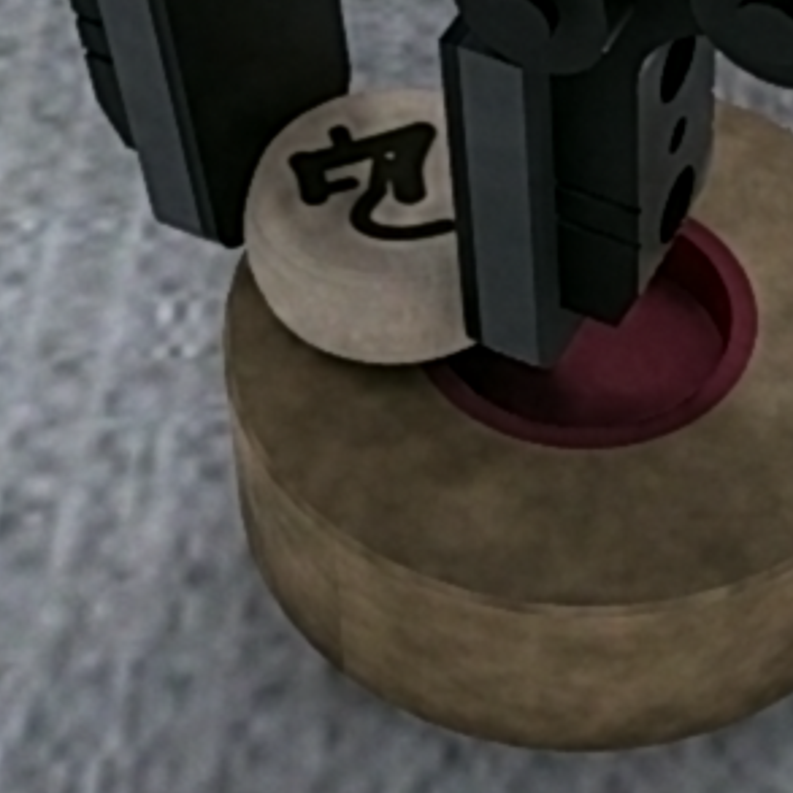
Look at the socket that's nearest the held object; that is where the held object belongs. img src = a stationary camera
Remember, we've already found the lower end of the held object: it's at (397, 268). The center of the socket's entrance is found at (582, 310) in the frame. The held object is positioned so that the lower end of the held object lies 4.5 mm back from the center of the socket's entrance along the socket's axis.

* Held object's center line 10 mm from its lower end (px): (394, 184)
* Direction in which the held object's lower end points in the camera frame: [-0.02, 0.77, 0.63]
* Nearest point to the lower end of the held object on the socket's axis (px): (584, 275)
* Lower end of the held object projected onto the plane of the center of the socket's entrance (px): (399, 303)
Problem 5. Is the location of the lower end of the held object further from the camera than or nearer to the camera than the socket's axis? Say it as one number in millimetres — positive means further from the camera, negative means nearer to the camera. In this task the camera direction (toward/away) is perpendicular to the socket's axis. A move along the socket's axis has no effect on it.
1.0
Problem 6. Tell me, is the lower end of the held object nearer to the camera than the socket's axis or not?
No
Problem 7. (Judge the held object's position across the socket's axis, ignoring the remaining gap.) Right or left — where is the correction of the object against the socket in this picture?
Right
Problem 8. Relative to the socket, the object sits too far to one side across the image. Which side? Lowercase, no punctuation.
left
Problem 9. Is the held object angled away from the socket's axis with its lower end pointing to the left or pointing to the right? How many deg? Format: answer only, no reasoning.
0°
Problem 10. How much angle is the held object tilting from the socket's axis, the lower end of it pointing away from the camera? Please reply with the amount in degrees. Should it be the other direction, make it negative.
-1
